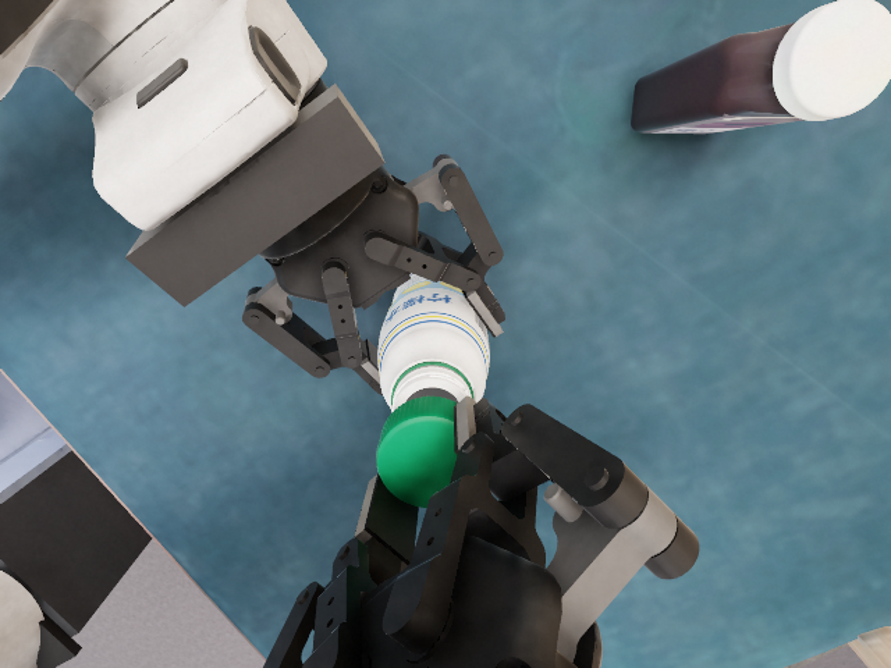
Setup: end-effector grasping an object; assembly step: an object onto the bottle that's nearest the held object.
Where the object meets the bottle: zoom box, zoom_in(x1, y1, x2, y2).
zoom_in(360, 370, 540, 550)
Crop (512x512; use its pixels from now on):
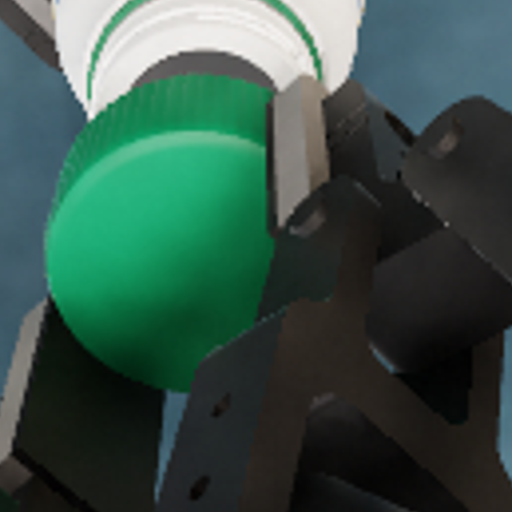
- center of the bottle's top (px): (204, 129)
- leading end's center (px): (202, 205)
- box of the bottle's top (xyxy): [90, 23, 317, 229]
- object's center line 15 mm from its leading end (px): (196, 260)
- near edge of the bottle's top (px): (207, 22)
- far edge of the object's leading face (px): (199, 331)
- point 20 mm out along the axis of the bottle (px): (202, 194)
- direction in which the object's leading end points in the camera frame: [0.03, -0.30, 0.95]
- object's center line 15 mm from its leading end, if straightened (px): (201, 260)
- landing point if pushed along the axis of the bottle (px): (203, 168)

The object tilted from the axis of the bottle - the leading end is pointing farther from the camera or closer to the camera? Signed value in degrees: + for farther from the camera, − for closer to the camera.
0

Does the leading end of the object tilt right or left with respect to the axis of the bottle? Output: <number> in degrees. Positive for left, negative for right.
-2

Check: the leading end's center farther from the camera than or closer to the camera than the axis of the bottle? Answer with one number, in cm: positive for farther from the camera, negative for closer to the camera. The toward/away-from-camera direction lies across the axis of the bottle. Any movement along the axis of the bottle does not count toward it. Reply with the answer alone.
+0.65

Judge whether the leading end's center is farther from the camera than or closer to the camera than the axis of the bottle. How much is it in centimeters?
farther, 0.65 cm
